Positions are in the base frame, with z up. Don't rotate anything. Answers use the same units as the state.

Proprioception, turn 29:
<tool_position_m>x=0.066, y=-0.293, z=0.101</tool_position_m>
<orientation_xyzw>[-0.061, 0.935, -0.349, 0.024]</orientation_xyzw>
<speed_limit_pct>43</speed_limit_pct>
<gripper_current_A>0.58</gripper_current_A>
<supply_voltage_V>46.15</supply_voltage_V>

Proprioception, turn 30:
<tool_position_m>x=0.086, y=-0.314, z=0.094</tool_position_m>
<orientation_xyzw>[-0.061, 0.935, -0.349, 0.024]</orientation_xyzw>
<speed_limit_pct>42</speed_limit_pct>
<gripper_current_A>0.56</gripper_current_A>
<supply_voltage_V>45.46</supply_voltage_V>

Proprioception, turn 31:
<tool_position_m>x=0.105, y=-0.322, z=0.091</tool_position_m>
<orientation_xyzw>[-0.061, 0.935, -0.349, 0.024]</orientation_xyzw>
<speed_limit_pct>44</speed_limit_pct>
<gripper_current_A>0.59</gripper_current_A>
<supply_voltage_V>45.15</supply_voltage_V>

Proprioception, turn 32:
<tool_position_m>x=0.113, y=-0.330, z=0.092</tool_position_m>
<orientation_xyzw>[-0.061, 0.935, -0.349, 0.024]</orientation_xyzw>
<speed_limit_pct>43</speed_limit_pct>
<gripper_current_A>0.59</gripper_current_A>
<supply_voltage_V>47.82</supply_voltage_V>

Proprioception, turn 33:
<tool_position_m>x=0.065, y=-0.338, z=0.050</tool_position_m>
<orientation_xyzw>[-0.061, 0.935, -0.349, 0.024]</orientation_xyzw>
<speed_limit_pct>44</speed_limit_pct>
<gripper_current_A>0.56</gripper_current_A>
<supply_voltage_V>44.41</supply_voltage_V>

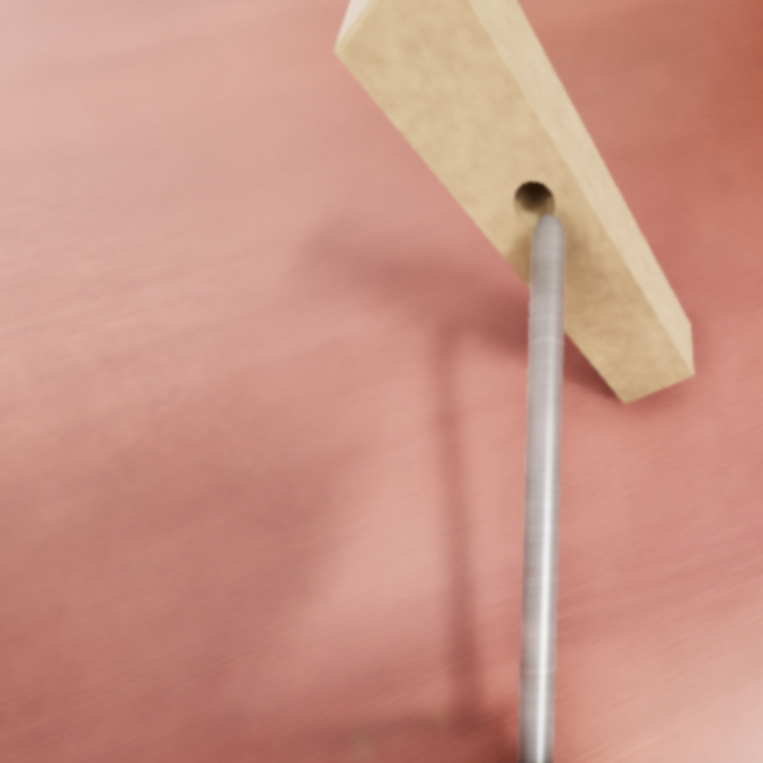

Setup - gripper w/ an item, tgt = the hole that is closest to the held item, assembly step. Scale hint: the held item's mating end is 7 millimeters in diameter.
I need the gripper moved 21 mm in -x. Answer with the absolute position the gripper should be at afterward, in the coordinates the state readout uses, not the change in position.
x=0.044, y=-0.338, z=0.050
